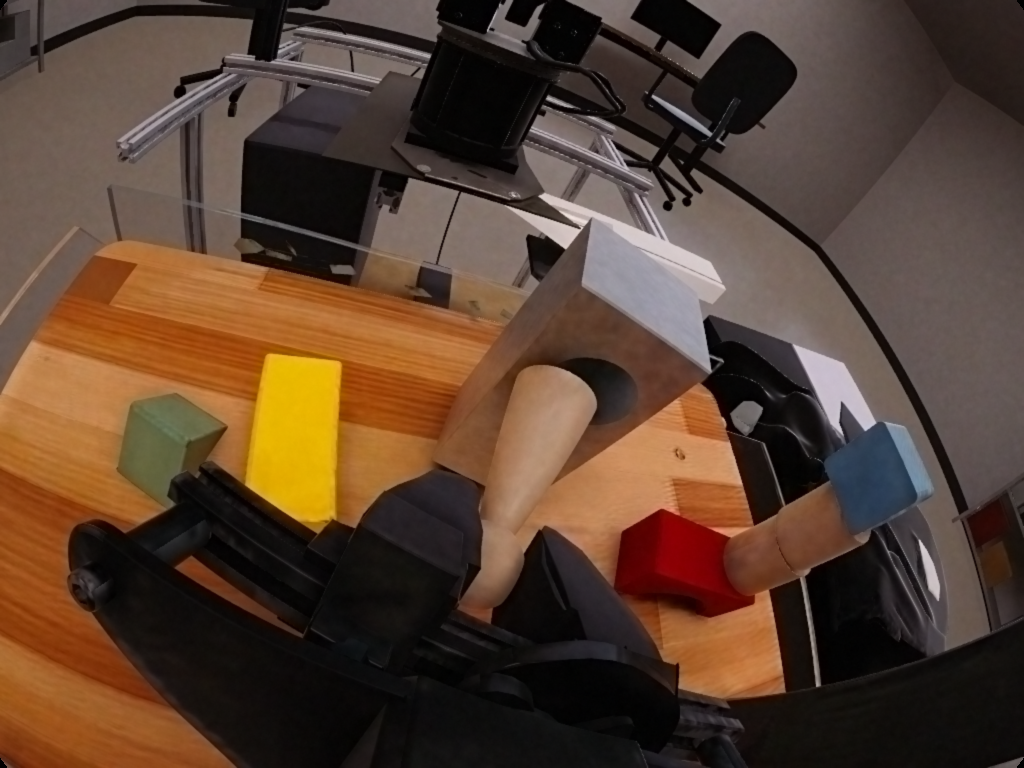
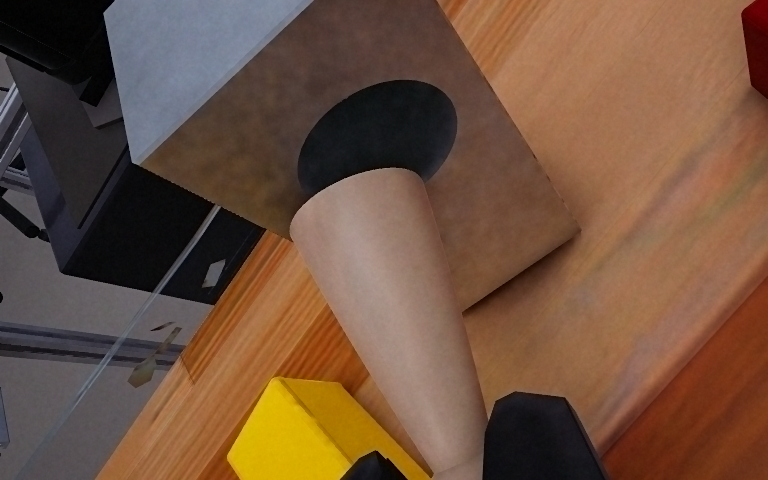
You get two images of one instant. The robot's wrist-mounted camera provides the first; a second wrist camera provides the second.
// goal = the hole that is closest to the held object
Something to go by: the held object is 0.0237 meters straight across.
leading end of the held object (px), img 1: [555, 395]
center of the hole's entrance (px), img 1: [589, 394]
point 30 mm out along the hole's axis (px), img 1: [576, 484]
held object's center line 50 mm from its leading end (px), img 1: [480, 561]
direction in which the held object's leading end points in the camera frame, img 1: [0.38, -0.73, 0.57]
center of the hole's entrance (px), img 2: [380, 153]
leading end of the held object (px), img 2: [357, 211]
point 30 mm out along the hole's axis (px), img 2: [466, 303]
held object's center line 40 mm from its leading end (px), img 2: [459, 449]
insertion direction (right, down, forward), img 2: [-0.38, -0.75, 0.55]
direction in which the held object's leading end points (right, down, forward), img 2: [-0.37, -0.85, 0.38]
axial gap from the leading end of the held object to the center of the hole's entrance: 0.4 cm
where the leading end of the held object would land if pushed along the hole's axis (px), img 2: [349, 194]
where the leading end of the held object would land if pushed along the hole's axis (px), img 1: [557, 385]

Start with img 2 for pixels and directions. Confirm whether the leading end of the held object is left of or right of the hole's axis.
left

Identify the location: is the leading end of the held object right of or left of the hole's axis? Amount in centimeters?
left, 0.8 cm

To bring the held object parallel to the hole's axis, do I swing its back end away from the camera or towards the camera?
towards

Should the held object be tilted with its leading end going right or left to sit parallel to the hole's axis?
left

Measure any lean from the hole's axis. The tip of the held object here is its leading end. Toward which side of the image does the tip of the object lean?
Right

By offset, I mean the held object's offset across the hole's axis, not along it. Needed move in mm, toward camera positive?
5 mm

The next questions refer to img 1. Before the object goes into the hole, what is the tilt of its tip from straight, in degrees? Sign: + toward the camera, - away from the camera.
+5°

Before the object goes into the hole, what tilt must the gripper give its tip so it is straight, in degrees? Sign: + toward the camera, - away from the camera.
-5°
